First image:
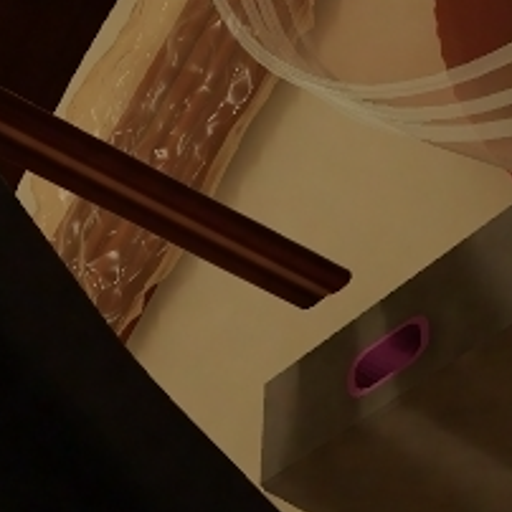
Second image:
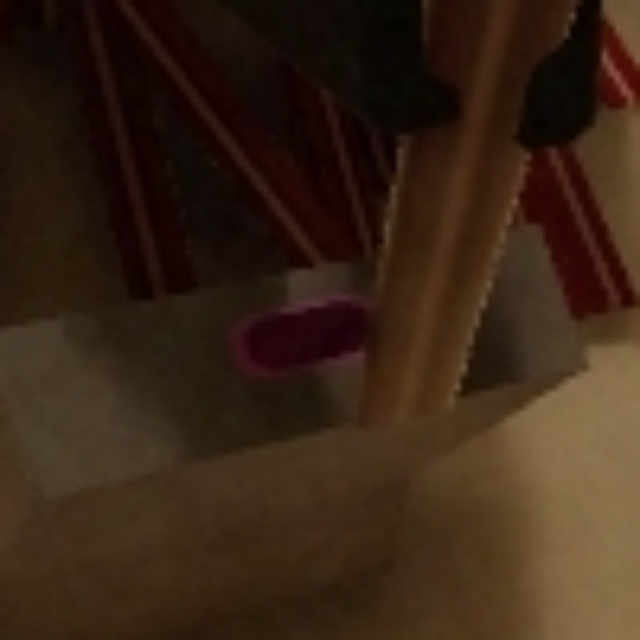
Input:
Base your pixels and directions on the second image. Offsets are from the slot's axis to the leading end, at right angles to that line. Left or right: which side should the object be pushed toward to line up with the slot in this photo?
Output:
left

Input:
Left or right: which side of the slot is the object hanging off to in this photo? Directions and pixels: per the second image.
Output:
right

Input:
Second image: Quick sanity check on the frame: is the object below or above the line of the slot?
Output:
Below

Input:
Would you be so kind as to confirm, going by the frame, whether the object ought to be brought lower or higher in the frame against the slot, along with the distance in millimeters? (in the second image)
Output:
Higher, 5 mm

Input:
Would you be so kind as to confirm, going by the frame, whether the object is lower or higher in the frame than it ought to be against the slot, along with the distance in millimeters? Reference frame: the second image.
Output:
Lower, 5 mm

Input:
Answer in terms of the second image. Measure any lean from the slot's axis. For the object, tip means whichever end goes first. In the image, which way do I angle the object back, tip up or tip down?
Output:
Tip up

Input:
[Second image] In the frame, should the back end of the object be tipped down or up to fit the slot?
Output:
down

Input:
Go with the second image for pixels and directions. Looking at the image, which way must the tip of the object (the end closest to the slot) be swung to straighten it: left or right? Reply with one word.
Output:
left

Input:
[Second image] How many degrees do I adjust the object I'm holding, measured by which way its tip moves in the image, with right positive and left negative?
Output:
-9°

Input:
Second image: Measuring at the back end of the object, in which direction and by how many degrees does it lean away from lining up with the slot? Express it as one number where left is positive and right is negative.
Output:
+9°
